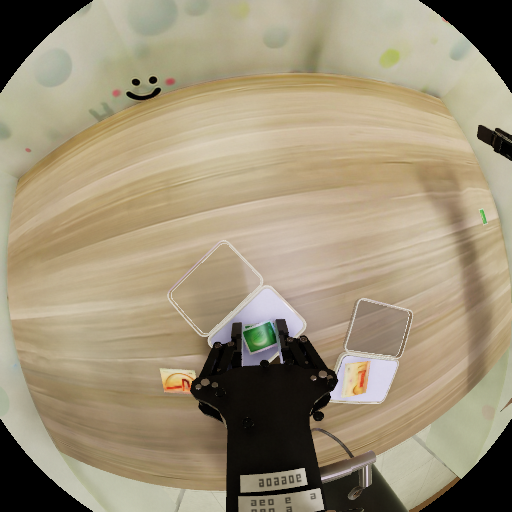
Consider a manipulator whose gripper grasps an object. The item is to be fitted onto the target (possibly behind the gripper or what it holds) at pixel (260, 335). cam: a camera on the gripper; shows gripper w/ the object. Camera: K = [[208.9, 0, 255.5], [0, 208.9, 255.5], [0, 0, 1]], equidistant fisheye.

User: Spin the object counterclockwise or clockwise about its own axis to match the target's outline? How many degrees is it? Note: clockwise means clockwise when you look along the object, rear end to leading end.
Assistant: clockwise, 15.4°
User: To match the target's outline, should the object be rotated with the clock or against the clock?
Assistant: with
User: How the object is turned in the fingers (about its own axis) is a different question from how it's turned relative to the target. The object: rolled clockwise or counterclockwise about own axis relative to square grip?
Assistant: counterclockwise
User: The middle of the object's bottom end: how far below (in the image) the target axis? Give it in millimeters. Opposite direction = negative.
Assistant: 0.2
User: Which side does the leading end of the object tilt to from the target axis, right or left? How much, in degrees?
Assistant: Hard to tell from this view: somewhere between 7.0° left and 23.0° right. I'd look again from closer, or from another side.
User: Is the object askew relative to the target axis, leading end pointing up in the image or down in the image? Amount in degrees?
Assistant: Hard to tell from this view: probably between 23.0° up and 7.0° down. I'd look again from closer, or from another side.
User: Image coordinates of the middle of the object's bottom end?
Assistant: (260, 337)
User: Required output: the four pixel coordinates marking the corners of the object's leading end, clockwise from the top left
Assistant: (239, 330), (270, 318), (280, 343), (249, 354)
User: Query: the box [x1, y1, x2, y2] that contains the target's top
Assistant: [242, 320, 278, 350]
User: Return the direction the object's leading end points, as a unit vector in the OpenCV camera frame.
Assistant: [-0.01, 0.16, 0.99]
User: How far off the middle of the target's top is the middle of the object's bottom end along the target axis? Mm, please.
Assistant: Hard to tell from nearly end-on: probably 0 to 9 mm. A side view would settle it.
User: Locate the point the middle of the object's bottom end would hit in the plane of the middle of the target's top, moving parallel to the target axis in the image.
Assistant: (260, 335)
